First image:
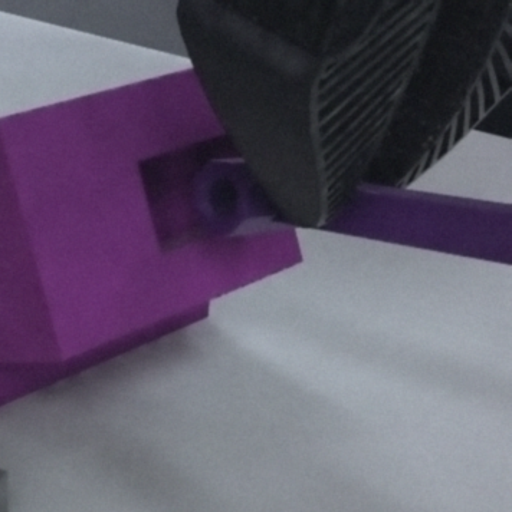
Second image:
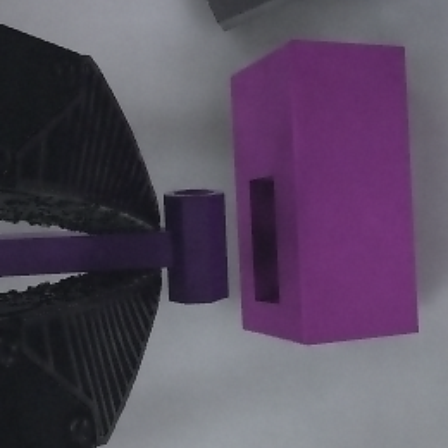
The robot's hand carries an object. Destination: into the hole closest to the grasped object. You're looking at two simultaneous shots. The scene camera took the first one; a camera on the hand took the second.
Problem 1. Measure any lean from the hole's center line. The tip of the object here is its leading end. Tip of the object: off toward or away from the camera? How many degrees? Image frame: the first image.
Toward, 2°
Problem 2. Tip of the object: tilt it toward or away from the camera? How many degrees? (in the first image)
Away, 2°
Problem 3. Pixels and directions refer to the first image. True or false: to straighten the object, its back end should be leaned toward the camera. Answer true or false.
true
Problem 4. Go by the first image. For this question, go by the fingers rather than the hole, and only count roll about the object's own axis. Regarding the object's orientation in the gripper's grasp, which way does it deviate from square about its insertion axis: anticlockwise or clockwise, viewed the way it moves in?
Clockwise
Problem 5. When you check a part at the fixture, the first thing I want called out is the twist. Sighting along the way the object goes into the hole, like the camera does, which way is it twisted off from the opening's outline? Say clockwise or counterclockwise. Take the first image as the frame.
clockwise
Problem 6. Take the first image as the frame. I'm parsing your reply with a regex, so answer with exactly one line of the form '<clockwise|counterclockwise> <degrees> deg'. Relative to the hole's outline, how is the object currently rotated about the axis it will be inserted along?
clockwise 10 deg
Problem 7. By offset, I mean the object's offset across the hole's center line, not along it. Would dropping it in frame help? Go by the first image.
No
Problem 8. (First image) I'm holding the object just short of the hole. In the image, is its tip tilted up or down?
Up
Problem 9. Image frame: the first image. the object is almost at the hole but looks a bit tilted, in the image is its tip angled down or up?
its tip is angled up.
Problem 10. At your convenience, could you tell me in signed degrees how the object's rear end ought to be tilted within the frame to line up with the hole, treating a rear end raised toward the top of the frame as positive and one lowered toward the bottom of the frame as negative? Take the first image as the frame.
+14°
